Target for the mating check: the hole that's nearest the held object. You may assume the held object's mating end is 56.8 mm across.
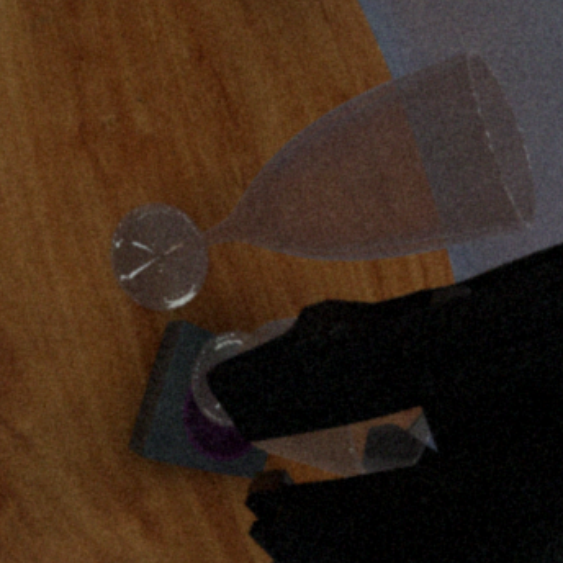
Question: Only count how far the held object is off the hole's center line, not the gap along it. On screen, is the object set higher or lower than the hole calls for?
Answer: higher
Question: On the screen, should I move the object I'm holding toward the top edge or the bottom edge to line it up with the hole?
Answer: bottom
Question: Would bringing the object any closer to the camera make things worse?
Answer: Yes
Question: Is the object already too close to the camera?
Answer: Yes
